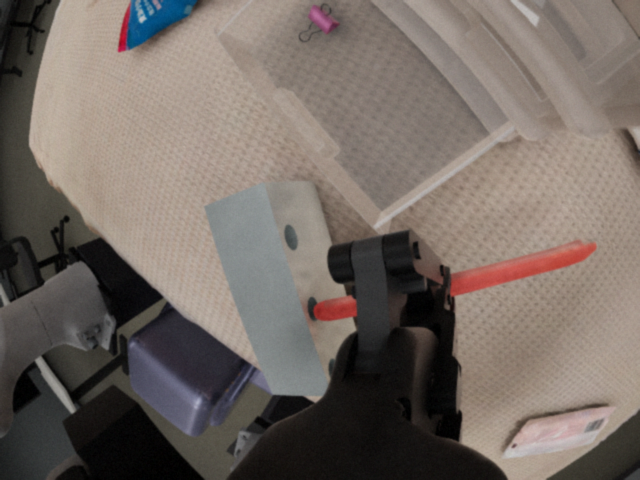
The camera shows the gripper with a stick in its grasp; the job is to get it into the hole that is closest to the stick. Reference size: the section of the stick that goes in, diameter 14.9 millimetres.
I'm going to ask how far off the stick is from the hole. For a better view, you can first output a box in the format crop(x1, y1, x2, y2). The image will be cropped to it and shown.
crop(280, 260, 380, 360)
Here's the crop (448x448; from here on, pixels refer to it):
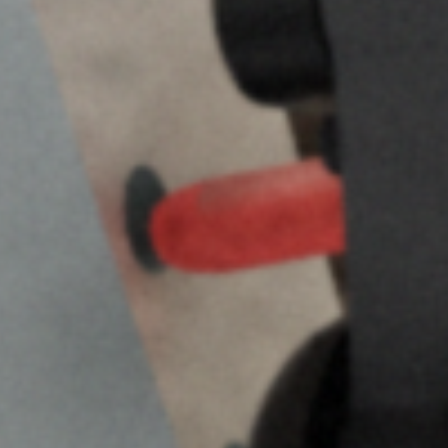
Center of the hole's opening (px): (149, 219)
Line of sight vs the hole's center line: 64.4°
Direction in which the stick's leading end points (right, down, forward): [-0.91, 0.23, 0.35]
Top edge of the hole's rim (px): (142, 163)
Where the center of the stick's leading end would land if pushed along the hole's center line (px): (156, 235)
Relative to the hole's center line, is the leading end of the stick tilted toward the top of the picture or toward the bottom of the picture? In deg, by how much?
Down, 1.0°
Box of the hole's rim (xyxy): [123, 164, 174, 276]
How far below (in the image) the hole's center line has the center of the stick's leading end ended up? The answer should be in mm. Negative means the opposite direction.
+2.5
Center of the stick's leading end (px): (162, 234)
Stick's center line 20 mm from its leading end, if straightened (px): (283, 217)
